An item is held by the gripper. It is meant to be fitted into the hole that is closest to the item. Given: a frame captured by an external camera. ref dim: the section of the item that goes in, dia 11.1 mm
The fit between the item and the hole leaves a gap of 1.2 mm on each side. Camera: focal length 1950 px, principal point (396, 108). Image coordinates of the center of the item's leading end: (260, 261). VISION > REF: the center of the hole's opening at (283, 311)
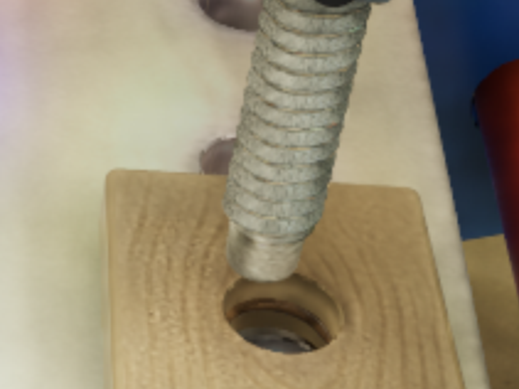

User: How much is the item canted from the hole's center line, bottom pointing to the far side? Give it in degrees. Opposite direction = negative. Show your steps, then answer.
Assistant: If it were straight, the item would be seen about 50° from end-on
It's seen about 51° from end-on
Its top leans 51 - 50 = 1° to the far side, so its bottom points to the near side
=> -1
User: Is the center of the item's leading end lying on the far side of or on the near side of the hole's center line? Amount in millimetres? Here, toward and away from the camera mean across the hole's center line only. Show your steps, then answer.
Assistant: Bottom at (260, 261), hole at (283, 311)
Gap along the axis ≈ 4.4 mm
Pushed straight in, it lands at (254, 290)
Its miss has a component of 14.8 px to the far side
Scale that way ≈ 5.71 px/mm
Offset = 14.8 / 5.71 = 2.6 mm
=> far side, 2.6 mm
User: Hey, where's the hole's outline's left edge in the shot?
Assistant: (225, 299)
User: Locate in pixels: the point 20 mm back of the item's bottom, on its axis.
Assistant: (290, 122)
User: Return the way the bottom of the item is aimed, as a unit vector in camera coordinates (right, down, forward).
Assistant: [-0.20, 0.81, 0.55]
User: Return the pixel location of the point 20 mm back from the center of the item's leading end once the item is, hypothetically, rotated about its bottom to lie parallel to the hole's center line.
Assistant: (288, 123)
